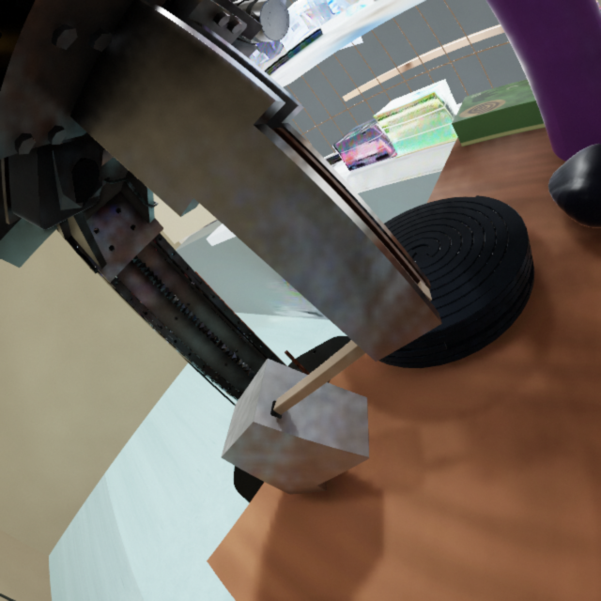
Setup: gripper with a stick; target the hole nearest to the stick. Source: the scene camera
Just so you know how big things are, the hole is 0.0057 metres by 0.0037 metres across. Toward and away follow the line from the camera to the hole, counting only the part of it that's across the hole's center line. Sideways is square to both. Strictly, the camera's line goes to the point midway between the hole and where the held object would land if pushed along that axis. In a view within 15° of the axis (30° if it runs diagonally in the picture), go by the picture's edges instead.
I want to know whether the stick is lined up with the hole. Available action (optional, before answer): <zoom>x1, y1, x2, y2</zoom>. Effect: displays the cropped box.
<zoom>240, 340, 340, 440</zoom>
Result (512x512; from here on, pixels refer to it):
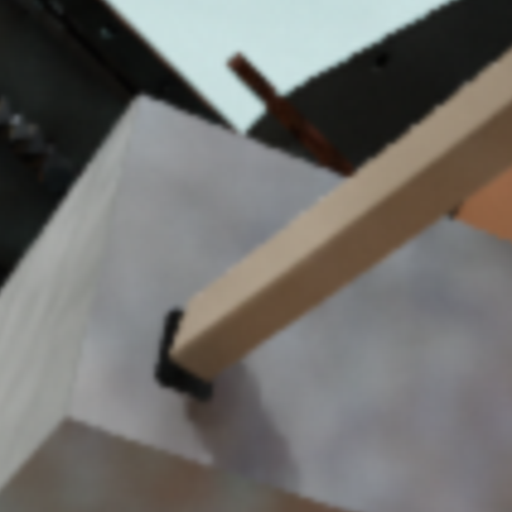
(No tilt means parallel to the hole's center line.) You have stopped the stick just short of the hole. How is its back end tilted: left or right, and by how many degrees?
Right, 7.3°
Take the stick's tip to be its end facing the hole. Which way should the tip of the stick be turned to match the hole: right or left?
Right
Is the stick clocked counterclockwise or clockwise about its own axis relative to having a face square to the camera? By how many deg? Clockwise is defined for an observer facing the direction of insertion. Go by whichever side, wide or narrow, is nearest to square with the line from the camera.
27.4° counterclockwise
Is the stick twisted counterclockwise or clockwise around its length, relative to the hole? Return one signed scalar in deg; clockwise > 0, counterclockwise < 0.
8.3
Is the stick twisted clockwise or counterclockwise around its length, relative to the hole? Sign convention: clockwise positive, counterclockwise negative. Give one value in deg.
8.3
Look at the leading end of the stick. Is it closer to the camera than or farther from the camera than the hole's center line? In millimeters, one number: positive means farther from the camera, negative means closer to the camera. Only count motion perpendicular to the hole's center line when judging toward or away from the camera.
1
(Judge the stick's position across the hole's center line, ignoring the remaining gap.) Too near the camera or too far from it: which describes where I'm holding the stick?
Too far from it.
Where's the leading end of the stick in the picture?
x=199, y=339
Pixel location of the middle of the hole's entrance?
x=189, y=353
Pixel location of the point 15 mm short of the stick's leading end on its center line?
x=349, y=230
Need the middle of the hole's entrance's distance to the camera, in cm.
9.7 cm
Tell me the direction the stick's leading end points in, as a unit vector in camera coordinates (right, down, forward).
[-0.58, 0.61, 0.54]
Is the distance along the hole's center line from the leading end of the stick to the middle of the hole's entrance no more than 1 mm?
Yes
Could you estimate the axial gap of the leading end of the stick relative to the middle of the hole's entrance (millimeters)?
1
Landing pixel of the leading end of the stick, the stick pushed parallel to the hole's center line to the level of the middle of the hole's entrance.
x=196, y=343
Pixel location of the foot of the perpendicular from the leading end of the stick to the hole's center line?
x=192, y=350
